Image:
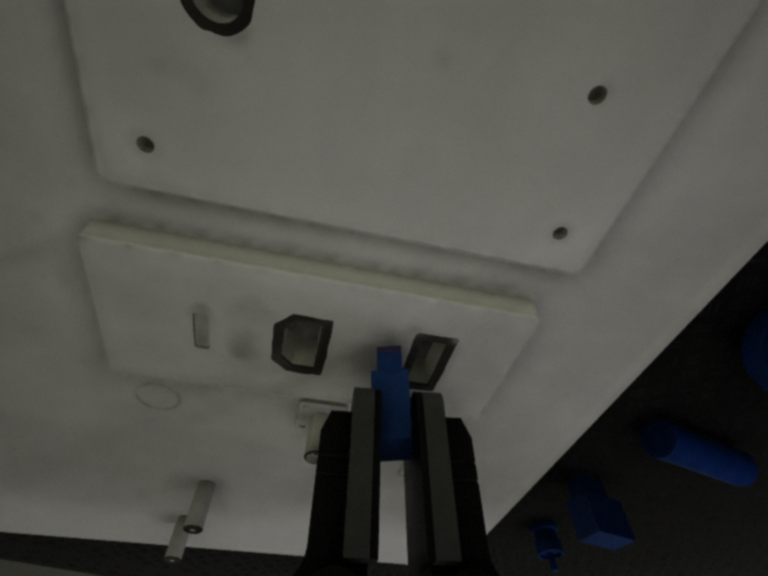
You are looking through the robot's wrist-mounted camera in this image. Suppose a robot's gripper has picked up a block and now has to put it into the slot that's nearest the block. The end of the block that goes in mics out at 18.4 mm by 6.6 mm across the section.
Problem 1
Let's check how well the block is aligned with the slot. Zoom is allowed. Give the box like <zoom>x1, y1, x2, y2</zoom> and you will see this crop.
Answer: <zoom>280, 280, 500, 500</zoom>
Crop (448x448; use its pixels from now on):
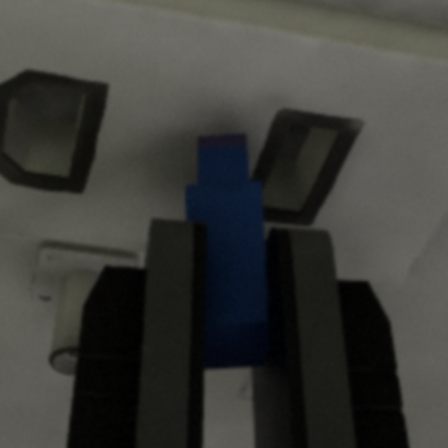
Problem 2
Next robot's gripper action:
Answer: Turn the block 18 degrees clockwise, as seen from its rear end. Move the block 1.0 cm to the right and 0.3 cm away from the viewer. Then slide it straight in.
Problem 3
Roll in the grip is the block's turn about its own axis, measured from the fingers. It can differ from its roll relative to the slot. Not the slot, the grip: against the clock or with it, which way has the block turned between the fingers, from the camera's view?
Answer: against
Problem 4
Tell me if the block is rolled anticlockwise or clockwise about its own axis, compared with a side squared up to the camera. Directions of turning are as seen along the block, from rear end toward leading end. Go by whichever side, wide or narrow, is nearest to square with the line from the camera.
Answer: anticlockwise
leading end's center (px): (226, 179)
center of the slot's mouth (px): (296, 171)
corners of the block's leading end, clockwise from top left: (198, 136), (246, 133), (252, 218), (208, 221)
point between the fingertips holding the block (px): (229, 309)
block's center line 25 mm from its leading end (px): (232, 340)
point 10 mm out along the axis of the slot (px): (302, 228)
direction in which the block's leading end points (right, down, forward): [-0.01, -0.63, 0.78]
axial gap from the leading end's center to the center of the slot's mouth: 0.3 cm
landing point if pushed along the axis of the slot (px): (226, 163)
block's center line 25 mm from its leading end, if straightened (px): (230, 342)
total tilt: 1 degree
